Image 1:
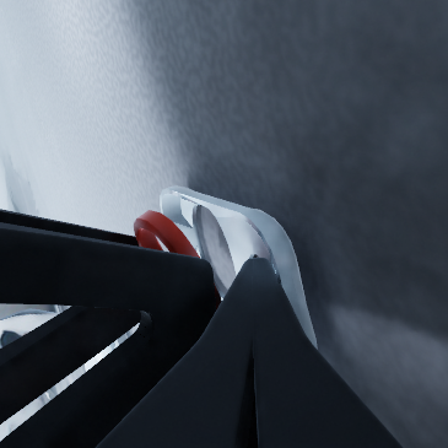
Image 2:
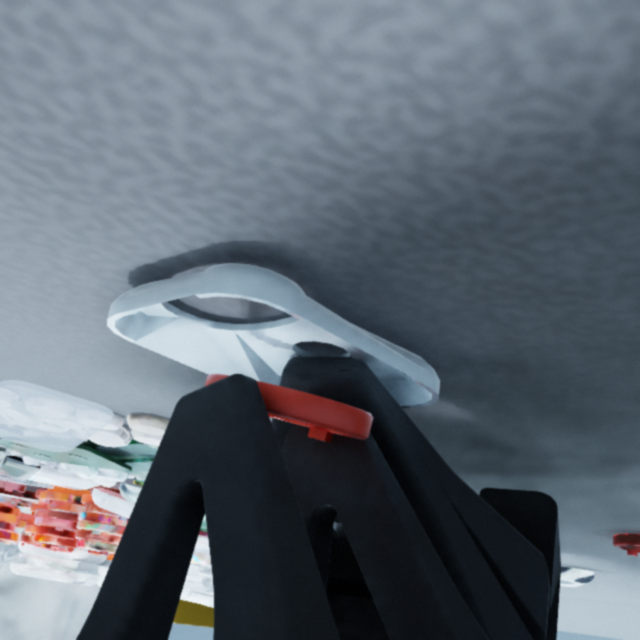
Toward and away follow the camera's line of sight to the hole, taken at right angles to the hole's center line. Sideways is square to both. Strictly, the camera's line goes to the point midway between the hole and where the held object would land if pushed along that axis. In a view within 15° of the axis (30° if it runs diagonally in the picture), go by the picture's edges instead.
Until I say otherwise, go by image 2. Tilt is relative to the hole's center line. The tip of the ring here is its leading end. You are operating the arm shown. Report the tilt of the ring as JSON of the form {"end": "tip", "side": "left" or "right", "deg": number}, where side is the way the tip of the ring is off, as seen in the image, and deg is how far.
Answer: {"end": "tip", "side": "right", "deg": 6}
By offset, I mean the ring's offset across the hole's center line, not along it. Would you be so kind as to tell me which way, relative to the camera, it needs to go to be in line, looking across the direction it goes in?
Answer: Away from the camera
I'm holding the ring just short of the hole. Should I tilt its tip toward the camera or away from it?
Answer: Away from the camera.
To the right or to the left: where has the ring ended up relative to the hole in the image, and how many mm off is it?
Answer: To the right, 2.0 mm
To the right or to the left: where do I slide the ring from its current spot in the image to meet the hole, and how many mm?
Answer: To the left, 2.0 mm
